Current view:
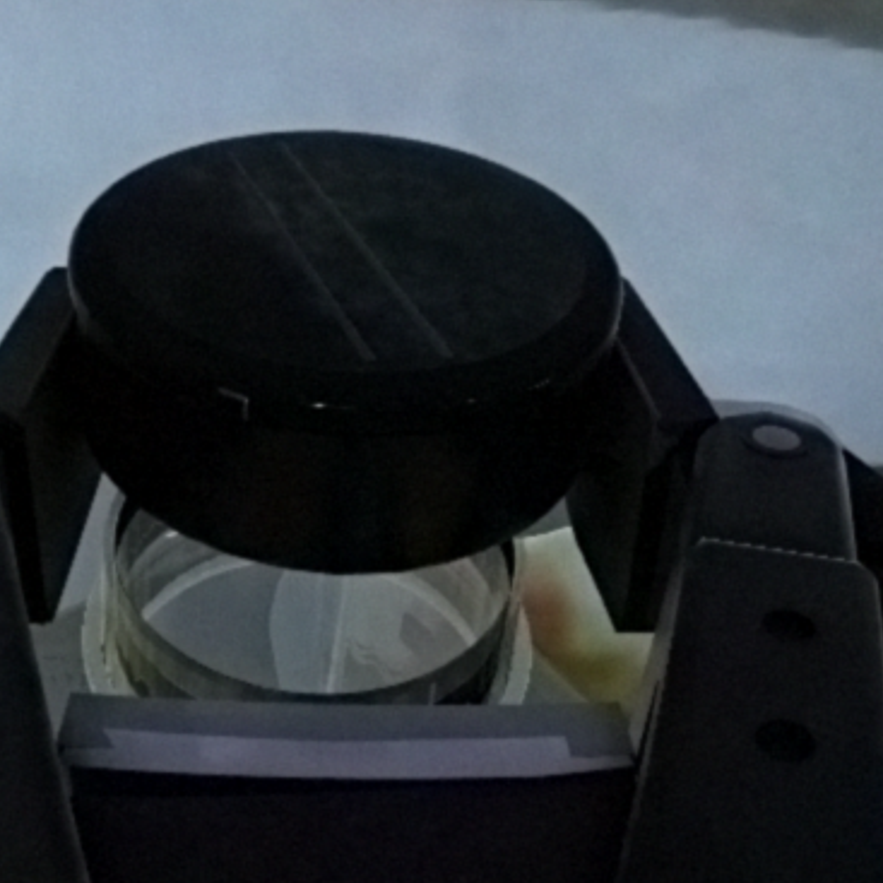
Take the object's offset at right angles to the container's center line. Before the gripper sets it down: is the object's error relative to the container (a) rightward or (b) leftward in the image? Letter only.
a
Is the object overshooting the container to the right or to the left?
right
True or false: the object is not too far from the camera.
False
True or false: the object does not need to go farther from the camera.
True
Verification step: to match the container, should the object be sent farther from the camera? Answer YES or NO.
NO
